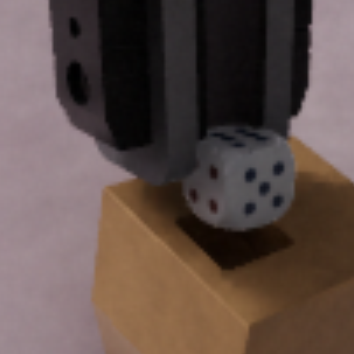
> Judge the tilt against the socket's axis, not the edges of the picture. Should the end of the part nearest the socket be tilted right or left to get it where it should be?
left

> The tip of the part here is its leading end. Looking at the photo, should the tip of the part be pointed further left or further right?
It should be pointed further left.

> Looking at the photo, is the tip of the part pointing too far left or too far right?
It's pointing too far right.

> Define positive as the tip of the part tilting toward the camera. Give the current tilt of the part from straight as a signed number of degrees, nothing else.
13
